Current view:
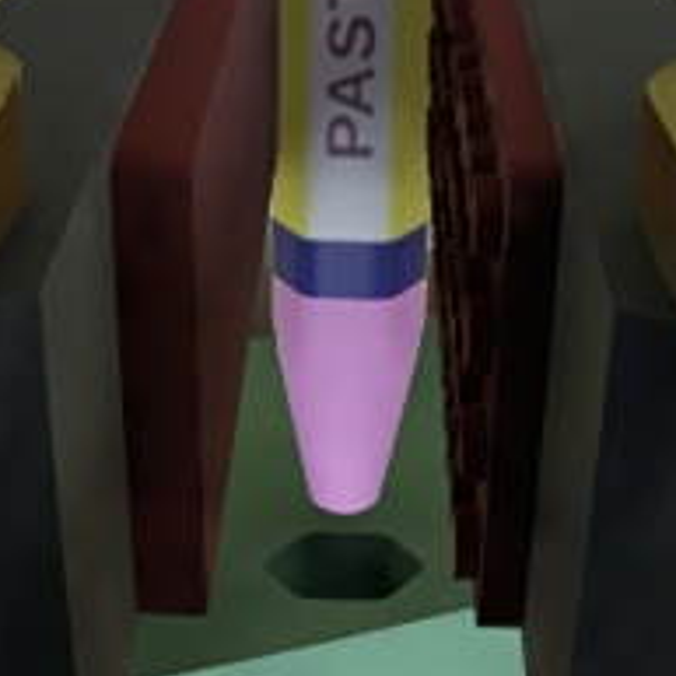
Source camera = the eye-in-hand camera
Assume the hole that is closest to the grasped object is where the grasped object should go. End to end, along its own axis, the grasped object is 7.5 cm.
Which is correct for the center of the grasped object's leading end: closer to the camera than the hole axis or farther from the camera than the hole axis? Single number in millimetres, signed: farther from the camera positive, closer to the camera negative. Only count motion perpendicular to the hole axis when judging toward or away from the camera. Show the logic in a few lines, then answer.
Leading end at [344, 501], hole at [344, 565]
Gap along the axis ≈ 4.1 mm
Pushed straight in, it lands at [343, 547]
Its miss has a component of 17.9 px farther from the camera
Scale that way ≈ 5.86 px/mm
Offset = 17.9 / 5.86 = 3.1 mm
Final answer: 3.1

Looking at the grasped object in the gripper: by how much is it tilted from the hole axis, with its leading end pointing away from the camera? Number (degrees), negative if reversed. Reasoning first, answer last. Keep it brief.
Leading end at [344, 501]
30 mm back along its center line: [352, 135]
If it were straight, that would be at [346, 127]
The difference has a component of 6.6 px closer to the camera
At about 2.92 px/mm, that's 6.6 / 2.92 = 2.3 mm
Its tail end leans asin(2.3 / 30) = 4° that way, so its leading end points farther from the camera
Final answer: 4

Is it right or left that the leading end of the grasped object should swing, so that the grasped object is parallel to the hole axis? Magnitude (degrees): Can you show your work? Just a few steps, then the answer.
Leading end at [344, 501]
30 mm back along its center line: [352, 135]
If it were straight, that would be at [346, 127]
The difference has a component of 5.9 px right
At about 13.85 px/mm, that's 5.9 / 13.85 = 0.4 mm
Its tail end leans asin(0.4 / 30) = 1° that way, so its leading end points left
Final answer: 1° right
